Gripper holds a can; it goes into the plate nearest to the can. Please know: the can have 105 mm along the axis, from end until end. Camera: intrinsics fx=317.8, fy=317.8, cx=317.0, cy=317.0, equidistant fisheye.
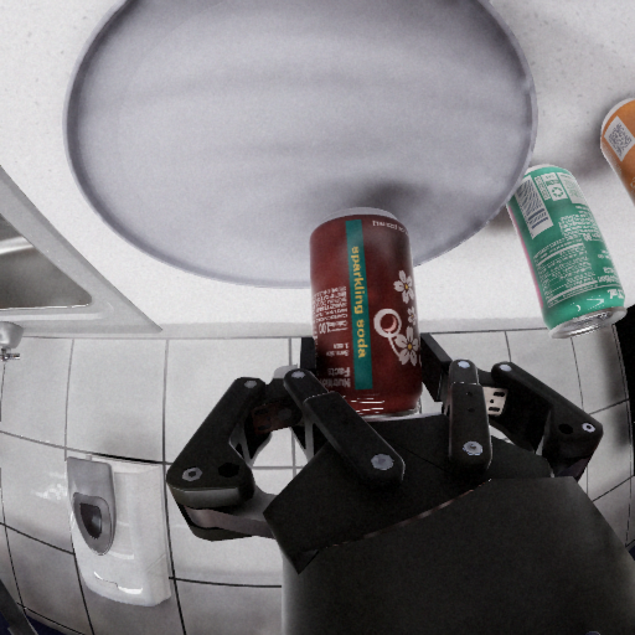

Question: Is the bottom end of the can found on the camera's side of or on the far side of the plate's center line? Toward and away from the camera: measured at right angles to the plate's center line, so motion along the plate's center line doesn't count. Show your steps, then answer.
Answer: Leading end at (358, 225), plate at (301, 189)
Gap along the axis ≈ 12.7 mm
Pushed straight in, it lands at (355, 208)
Its miss has a component of 23.3 px away from the camera
Scale that way ≈ 1.11 px/mm
Offset = 23.3 / 1.11 = 21.0 mm
=> far side
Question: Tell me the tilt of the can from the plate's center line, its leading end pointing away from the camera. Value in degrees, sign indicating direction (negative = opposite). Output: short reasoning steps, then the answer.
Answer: Leading end at (358, 225)
50 mm back along its center line: (364, 310)
If it were straight, that would be at (367, 305)
The difference has a component of 6.0 px away from the camera
At about 0.68 px/mm, that's 6.0 / 0.68 = 8.8 mm
Its rear end leans asin(8.8 / 50) = 10° that way, so its leading end points towards the camera
=> -10
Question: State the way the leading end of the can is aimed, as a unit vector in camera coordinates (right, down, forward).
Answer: [-0.03, -0.99, 0.16]
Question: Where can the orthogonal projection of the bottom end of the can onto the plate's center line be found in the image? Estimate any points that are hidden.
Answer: (302, 207)
